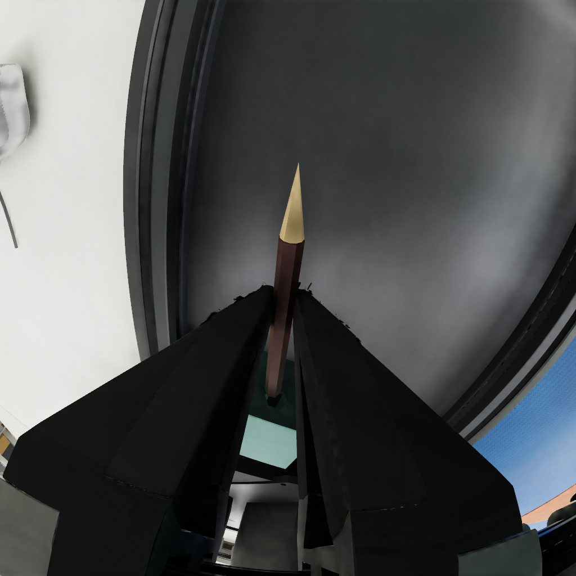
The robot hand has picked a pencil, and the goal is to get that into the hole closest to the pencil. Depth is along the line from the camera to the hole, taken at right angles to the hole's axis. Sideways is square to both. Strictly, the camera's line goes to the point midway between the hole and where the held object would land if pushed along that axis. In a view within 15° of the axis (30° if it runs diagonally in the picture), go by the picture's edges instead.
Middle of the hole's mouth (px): [276, 398]
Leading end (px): [272, 391]
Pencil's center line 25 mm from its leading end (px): [277, 357]
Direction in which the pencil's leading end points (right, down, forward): [-0.11, 0.77, 0.63]
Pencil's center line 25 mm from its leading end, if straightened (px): [291, 355]
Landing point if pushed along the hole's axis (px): [272, 392]

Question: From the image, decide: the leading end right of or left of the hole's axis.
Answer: Left

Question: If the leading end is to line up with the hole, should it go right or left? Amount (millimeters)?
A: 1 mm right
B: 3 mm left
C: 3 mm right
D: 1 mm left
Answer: C

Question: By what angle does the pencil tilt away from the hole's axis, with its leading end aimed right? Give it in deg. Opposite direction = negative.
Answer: +10

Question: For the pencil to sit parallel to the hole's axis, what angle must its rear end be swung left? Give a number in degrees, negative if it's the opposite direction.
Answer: -10

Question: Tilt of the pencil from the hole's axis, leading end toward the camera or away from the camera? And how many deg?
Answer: Away, 9 deg

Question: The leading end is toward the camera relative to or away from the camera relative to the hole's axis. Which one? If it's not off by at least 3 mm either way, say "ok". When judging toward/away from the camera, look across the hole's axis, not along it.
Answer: ok
